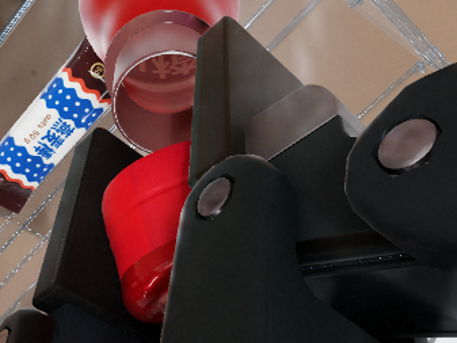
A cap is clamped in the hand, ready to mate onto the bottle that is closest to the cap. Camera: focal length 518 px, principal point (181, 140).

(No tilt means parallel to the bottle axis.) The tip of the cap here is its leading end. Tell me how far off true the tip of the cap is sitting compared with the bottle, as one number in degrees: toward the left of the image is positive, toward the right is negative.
10°

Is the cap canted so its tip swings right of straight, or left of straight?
Left

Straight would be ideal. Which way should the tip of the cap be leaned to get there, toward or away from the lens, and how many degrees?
Away from the lens, 29°

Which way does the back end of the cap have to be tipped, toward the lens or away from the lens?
Toward the lens

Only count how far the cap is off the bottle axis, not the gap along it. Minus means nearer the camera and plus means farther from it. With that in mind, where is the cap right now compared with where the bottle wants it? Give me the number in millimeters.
+4.1 mm
